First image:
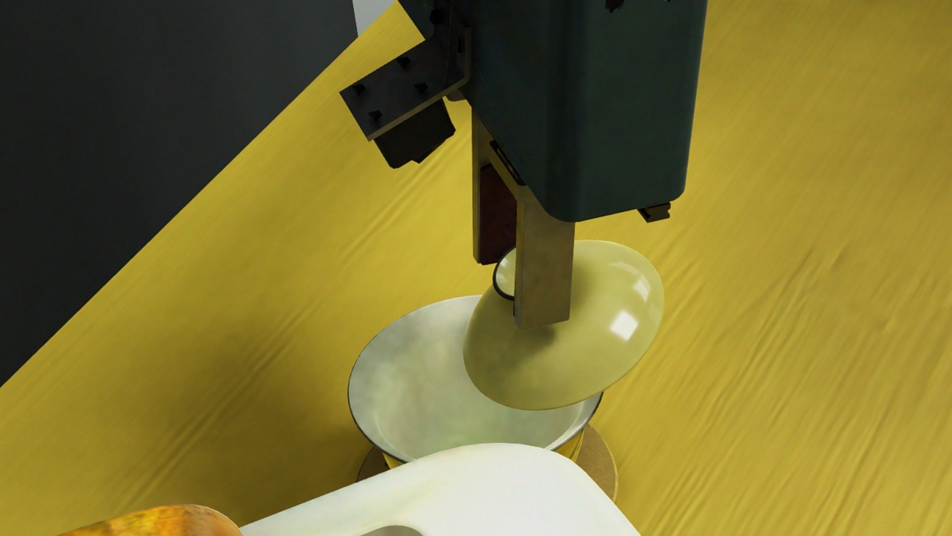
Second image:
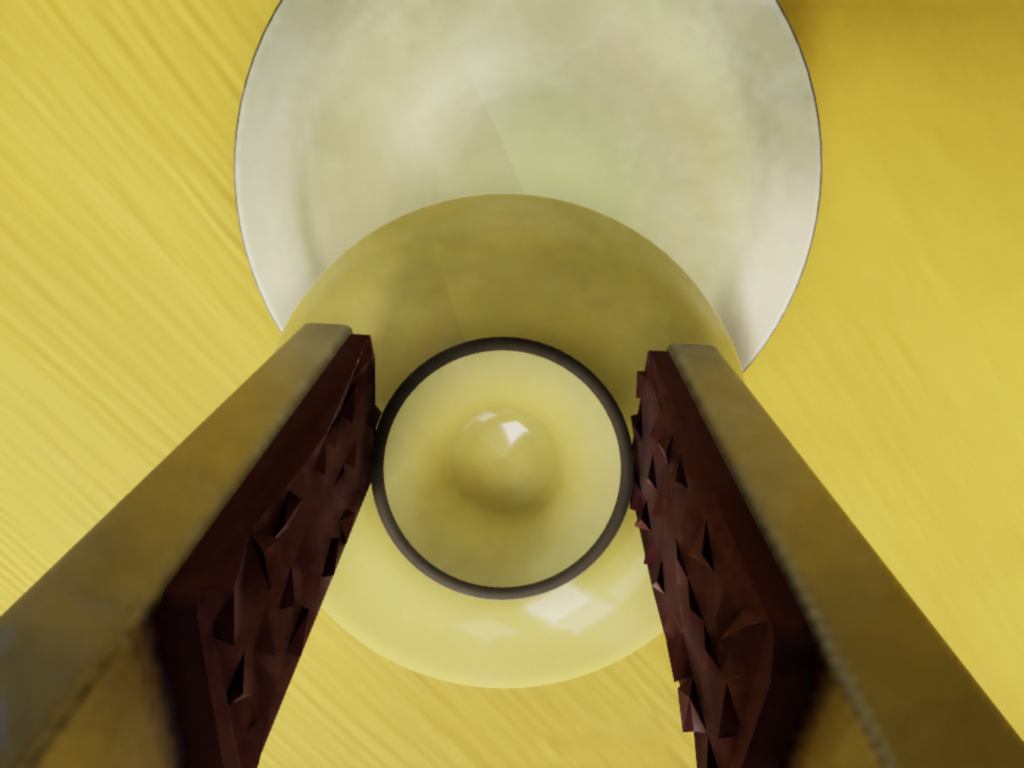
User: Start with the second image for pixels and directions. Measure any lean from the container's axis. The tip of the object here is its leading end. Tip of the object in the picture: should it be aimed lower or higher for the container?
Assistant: higher

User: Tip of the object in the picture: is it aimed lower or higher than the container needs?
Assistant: lower

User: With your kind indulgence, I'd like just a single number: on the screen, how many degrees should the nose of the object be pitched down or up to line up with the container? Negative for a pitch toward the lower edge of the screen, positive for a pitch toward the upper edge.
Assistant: +19°

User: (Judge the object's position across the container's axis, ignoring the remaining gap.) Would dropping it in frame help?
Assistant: No

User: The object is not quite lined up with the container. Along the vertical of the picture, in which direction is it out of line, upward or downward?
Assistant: Downward

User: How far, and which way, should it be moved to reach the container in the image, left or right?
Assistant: 3 mm right

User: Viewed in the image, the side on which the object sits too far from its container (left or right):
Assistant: Left
